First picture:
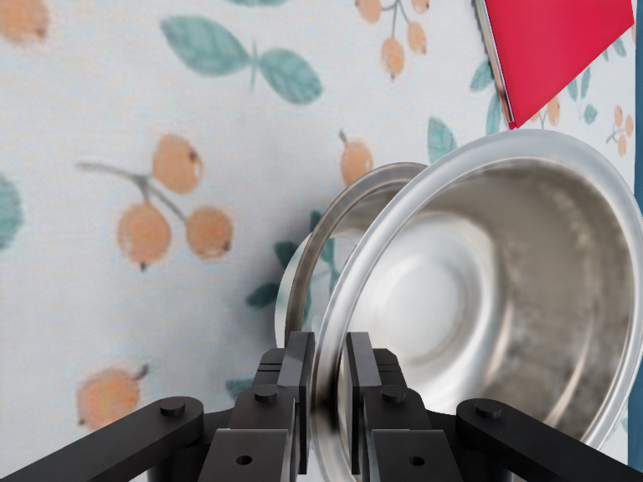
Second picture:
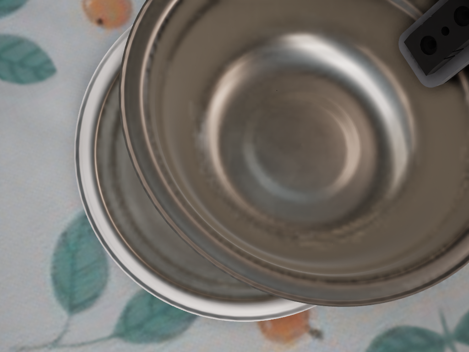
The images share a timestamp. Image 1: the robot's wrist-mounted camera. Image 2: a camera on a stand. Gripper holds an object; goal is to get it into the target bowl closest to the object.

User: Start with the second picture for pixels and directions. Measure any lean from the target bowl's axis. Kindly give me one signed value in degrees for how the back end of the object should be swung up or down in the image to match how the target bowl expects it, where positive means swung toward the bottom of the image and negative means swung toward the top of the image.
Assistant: +13°

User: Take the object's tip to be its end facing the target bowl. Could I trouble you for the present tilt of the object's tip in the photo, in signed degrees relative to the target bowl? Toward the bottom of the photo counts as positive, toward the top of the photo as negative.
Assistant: +13°

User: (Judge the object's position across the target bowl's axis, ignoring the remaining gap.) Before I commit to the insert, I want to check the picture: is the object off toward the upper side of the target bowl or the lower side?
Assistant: It's off toward the lower side in the picture.
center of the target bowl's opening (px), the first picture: (410, 321)
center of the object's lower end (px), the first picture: (419, 310)
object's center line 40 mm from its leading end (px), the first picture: (498, 350)
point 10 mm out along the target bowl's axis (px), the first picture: (430, 325)
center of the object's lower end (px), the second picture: (300, 145)
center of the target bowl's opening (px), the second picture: (244, 149)
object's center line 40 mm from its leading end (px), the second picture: (326, 102)
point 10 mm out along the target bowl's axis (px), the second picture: (244, 146)
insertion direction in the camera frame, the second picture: [0.02, 0.08, 1.00]
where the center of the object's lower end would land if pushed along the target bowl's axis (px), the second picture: (297, 151)
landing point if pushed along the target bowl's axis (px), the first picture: (380, 304)

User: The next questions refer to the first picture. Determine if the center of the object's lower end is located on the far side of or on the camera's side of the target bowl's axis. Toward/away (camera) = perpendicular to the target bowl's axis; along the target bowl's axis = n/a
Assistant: camera's side

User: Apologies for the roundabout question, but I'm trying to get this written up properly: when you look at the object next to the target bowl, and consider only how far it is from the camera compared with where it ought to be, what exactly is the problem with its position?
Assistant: It's too close to the camera
